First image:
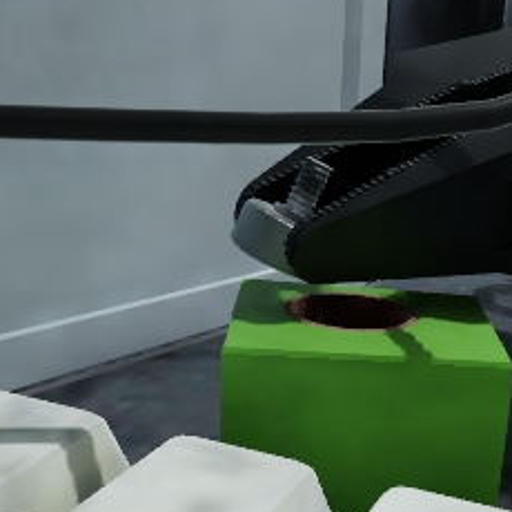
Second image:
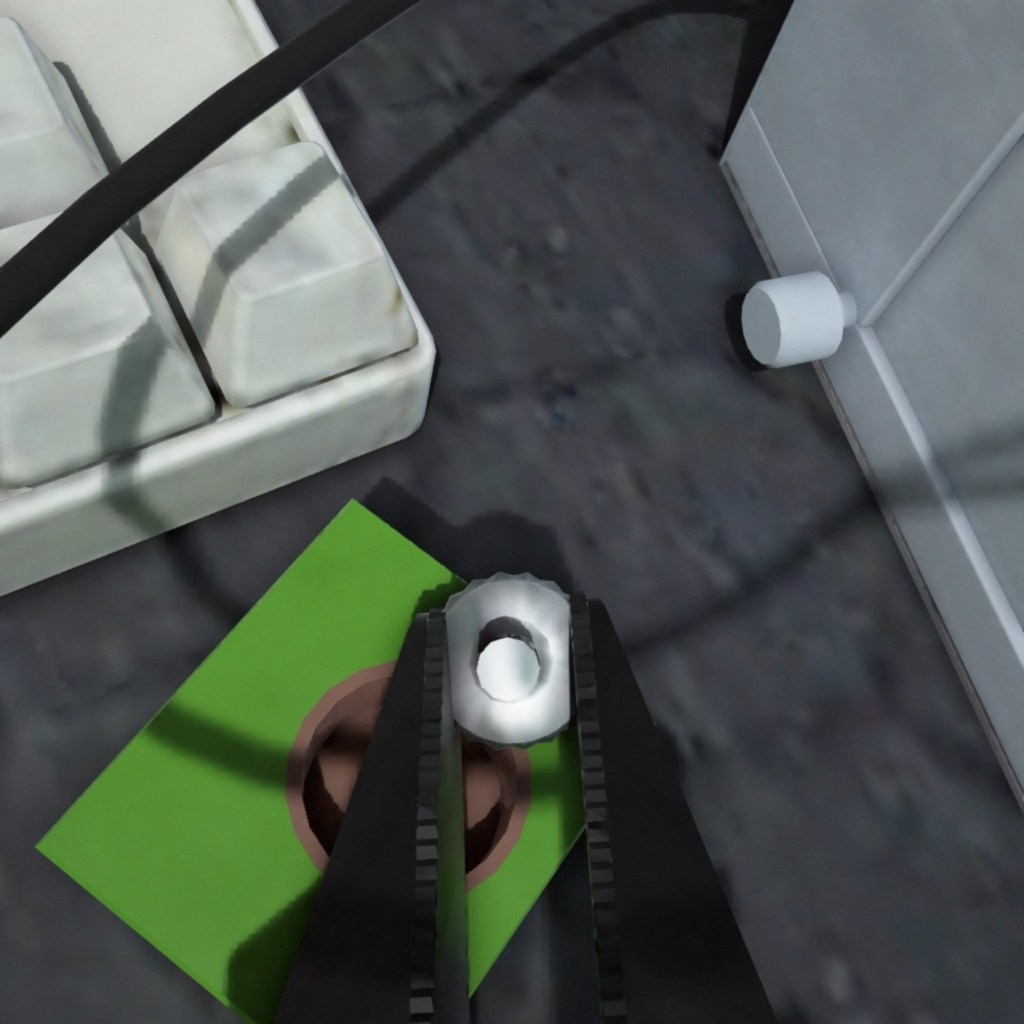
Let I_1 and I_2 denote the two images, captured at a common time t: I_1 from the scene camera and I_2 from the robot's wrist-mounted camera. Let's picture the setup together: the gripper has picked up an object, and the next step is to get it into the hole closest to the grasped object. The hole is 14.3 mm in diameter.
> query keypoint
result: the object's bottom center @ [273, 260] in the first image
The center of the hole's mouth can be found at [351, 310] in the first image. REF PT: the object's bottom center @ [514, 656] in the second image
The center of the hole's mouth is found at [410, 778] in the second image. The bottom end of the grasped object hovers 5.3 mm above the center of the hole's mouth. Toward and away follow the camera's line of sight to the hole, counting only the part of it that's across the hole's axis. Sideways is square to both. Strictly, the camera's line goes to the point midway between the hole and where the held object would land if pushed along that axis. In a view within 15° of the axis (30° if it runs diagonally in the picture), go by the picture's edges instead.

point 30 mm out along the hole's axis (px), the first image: [366, 51]
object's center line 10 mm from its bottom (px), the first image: [309, 184]
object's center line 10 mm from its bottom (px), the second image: [509, 666]
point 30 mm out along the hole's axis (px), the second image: [462, 641]
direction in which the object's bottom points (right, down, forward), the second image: [0.03, 0.07, 1.00]
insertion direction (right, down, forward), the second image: [-0.15, 0.41, 0.90]
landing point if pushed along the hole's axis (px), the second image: [502, 678]
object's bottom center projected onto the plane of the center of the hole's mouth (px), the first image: [272, 303]

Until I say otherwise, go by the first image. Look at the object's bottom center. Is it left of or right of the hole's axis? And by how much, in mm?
9 mm left

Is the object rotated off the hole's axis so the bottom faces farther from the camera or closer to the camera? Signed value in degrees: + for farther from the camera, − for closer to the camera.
-4

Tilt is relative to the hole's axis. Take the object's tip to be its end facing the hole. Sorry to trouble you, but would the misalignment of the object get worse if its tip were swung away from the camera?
No

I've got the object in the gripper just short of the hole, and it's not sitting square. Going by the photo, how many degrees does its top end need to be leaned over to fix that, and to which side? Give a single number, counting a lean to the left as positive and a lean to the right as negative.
22°

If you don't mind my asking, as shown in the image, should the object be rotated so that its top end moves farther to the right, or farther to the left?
Its top end should move 22° farther to the left.

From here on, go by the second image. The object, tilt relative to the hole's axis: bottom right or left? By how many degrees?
1 degree right

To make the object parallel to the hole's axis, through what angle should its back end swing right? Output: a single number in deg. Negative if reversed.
1
